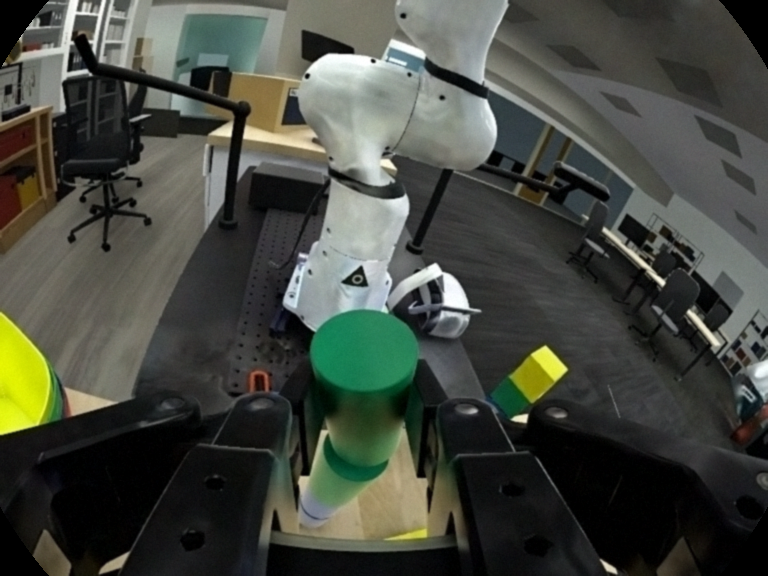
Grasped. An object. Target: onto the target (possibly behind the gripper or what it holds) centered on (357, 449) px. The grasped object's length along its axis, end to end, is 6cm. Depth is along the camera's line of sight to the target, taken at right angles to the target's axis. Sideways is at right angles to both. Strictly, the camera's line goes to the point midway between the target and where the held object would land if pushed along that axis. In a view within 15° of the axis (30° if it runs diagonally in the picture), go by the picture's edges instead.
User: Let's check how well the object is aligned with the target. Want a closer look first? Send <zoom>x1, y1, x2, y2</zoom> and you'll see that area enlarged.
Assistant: <zoom>300, 270, 530, 500</zoom>
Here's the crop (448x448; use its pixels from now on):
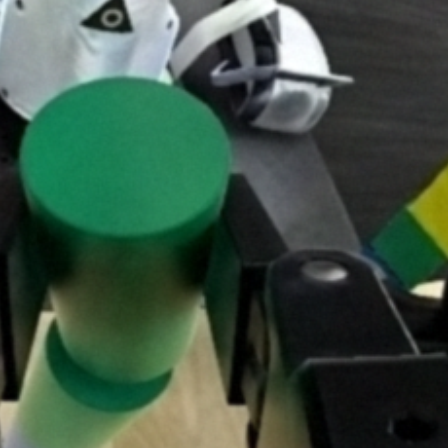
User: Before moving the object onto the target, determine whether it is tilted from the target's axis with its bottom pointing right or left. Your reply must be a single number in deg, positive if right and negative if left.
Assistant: 13
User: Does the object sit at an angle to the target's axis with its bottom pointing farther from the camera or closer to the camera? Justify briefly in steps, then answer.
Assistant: Bottom at (127, 321)
50 mm back along its center line: (125, 187)
If it were straight, that would be at (212, 188)
The difference has a component of 37.8 px closer to the camera
At about 4.86 px/mm, that's 37.8 / 4.86 = 7.8 mm
Its tail end leans asin(7.8 / 50) = 9° that way, so its bottom points farther from the camera
=> Farther
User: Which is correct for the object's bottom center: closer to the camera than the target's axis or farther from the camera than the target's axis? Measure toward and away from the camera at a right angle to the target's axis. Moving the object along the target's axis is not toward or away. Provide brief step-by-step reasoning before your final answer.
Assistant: Bottom at (127, 321), target at (111, 350)
Gap along the axis ≈ 6.4 mm
Pushed straight on, it lands at (119, 332)
Its miss has a component of 19.4 px farther from the camera
Scale that way ≈ 3.87 px/mm
Offset = 19.4 / 3.87 = 5.0 mm
=> Farther
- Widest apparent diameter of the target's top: 133 px
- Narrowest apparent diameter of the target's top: 115 px
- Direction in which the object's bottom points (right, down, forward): [-0.04, 0.78, 0.62]
